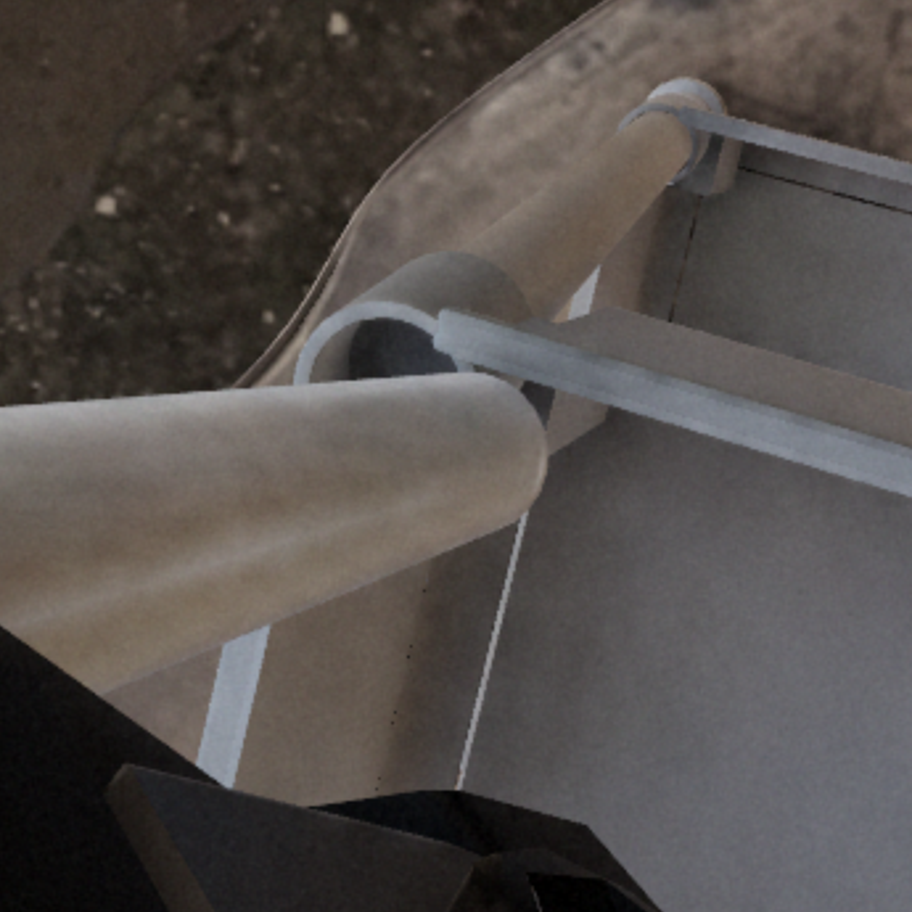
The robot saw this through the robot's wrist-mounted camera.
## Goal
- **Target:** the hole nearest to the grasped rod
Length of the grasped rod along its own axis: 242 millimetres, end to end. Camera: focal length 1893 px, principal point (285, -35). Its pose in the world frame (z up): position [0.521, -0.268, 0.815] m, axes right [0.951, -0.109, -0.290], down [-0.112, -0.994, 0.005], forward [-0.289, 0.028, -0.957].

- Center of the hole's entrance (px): (385, 398)
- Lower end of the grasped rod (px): (472, 451)
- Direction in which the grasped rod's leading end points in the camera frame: [0.33, 0.18, 0.93]
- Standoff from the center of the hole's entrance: 2.8 mm
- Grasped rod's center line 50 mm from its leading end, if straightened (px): (323, 642)
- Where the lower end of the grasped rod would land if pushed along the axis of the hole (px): (478, 444)
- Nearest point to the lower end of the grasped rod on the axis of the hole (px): (378, 405)
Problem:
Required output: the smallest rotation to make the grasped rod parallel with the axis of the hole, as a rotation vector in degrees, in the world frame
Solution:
[11, 2, 0]
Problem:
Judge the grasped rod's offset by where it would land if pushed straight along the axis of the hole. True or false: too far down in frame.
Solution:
True
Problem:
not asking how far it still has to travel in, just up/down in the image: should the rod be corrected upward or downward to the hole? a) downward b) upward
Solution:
b
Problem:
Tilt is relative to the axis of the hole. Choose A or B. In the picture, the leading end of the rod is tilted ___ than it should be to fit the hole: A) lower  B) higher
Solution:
A
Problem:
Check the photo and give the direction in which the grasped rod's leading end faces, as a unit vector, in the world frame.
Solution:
[0.03, -0.19, -0.98]
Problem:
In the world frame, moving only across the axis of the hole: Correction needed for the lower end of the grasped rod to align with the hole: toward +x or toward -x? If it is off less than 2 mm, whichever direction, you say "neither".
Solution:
-x
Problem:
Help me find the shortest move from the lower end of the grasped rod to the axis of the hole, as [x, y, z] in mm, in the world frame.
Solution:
[-8.4, 4.6, 0.0]
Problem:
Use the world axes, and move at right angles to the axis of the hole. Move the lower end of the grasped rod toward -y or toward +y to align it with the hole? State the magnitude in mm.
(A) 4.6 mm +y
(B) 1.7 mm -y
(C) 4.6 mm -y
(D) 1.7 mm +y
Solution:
A
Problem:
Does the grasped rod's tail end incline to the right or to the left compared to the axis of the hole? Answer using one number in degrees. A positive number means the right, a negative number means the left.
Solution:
-3
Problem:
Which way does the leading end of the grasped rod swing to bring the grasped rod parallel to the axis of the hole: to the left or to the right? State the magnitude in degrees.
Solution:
Left, 3°
